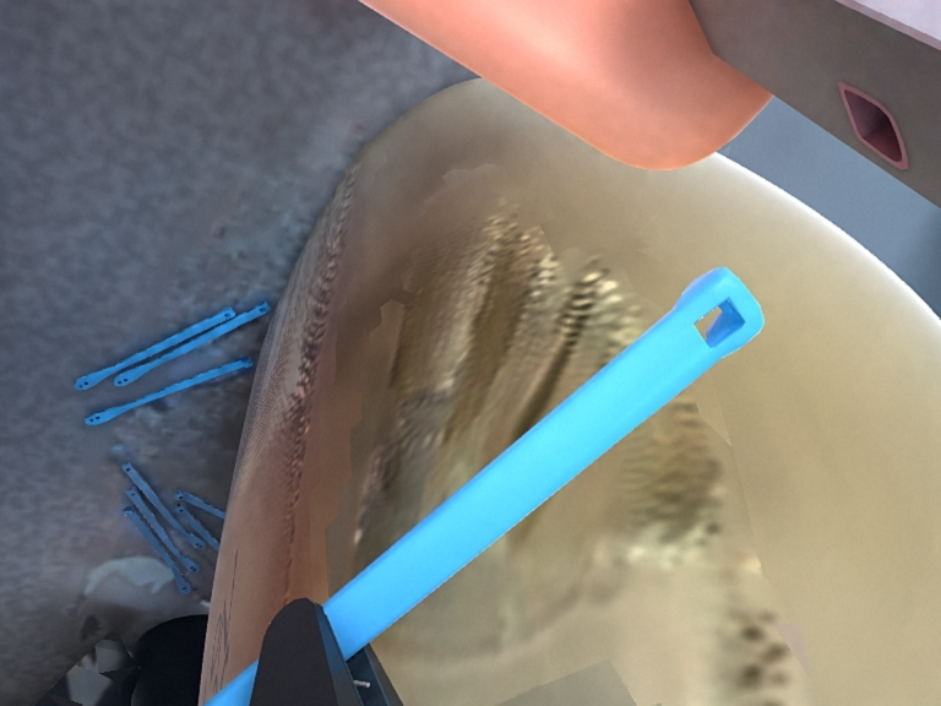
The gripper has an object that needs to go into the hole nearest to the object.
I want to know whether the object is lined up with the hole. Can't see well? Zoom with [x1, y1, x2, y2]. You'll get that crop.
[431, 40, 941, 550]
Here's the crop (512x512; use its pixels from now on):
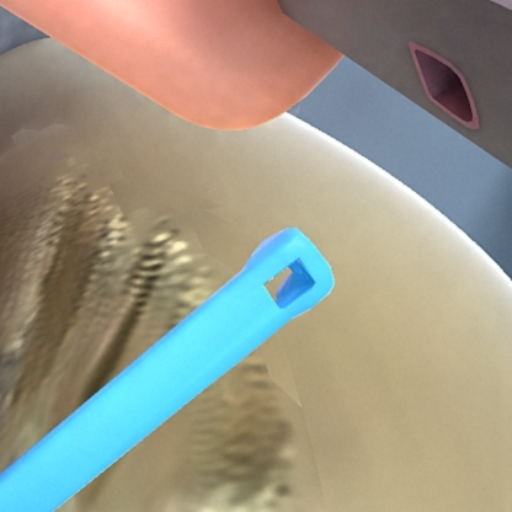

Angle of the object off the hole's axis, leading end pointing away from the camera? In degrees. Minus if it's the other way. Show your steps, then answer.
If it were straight, the object would be seen about 84° from end-on
It's seen about 77° from end-on
Its rear end leans 84 - 77 = 7° closer to the camera, so its leading end points farther from the camera
=> 7

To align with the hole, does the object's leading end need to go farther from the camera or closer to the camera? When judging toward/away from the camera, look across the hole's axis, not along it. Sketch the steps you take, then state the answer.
Leading end at (315, 250), hole at (445, 87)
Gap along the axis ≈ 24.6 mm
Pushed straight in, it lands at (507, 115)
Its miss has a component of 30.6 px closer to the camera
Scale that way ≈ 3.25 px/mm
Offset = 30.6 / 3.25 = 9.4 mm
=> Farther

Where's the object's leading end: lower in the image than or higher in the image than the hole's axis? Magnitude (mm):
Lower, 6.8 mm

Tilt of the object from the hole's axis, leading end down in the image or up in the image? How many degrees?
Up, 3°

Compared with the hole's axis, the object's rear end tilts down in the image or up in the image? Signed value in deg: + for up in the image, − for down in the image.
-3
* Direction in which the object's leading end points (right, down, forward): [0.77, -0.63, -0.08]
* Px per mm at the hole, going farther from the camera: 2.9
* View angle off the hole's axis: 72°
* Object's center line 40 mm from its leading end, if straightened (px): (43, 441)
